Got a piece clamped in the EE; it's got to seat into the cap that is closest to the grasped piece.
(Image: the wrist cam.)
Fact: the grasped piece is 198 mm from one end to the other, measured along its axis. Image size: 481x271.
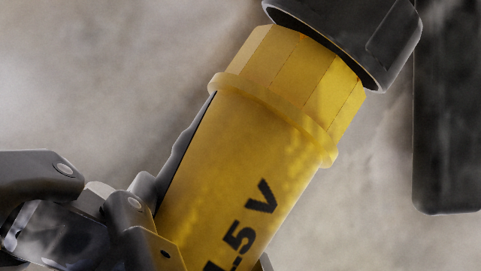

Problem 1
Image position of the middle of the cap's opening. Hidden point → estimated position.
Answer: (321, 49)
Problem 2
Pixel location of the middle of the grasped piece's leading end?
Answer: (307, 66)
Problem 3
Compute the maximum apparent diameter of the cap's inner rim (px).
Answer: 138 px
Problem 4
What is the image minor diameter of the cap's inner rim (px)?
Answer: 22 px
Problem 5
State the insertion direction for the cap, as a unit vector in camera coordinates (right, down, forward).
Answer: [0.59, -0.80, -0.07]
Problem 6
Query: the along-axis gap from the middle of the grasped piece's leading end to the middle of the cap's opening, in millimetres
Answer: 7.1 mm
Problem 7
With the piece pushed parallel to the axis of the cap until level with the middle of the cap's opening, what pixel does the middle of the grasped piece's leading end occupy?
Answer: (319, 50)
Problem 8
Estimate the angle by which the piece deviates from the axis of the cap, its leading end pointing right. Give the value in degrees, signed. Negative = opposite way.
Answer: -3
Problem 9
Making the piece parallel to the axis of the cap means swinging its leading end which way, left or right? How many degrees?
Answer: right, 3°
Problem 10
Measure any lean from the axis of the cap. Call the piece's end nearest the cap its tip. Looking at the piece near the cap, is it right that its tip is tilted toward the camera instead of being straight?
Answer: No
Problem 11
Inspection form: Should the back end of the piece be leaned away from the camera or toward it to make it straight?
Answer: The back end should be leaned 15° away from the camera.
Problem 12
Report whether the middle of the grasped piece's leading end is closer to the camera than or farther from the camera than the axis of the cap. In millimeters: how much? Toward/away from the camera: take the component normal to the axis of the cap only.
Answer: Can't tell exactly from this view: probably between 5.0 mm closer and 5.0 mm farther. A closer look or another angle would help.
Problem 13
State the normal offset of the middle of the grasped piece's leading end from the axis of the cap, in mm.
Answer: 3.8 mm
